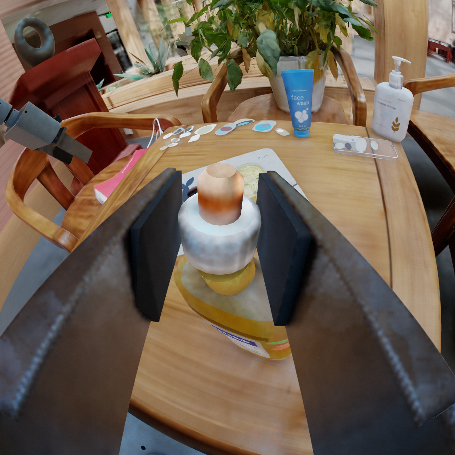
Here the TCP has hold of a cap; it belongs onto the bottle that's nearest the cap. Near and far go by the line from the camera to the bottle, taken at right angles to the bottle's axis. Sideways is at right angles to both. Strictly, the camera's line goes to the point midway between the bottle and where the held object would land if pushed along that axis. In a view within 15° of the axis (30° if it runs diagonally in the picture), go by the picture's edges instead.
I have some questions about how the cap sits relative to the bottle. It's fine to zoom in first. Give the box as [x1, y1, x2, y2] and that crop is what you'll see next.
[100, 160, 290, 350]
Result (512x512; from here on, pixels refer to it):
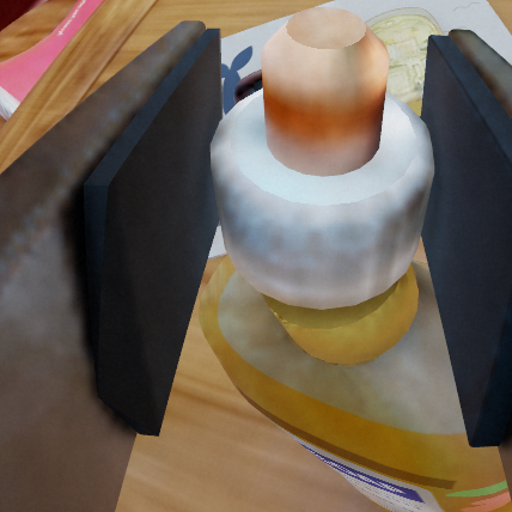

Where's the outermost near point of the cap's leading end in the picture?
x=359, y=303

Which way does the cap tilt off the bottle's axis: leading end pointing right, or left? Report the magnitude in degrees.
Left, 16 degrees

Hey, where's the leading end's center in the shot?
x=321, y=224

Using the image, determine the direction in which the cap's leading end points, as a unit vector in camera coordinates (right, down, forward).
[-0.04, 0.68, 0.73]

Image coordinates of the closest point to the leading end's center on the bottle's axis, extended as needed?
x=321, y=240

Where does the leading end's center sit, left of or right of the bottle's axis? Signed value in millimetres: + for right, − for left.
1.1

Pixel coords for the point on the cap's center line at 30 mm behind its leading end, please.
x=325, y=69

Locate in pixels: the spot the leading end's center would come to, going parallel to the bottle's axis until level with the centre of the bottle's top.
x=329, y=242

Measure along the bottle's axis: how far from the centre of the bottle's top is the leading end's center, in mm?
5.4 mm

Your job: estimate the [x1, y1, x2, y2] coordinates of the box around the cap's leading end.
[223, 155, 419, 308]

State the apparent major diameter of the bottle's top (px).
153 px

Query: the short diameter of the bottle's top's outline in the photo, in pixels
127 px

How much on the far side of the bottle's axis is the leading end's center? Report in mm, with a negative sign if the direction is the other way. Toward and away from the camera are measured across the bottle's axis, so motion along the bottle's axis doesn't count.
2.8

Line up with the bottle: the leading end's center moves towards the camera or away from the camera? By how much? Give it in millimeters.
Towards, 2.8 mm
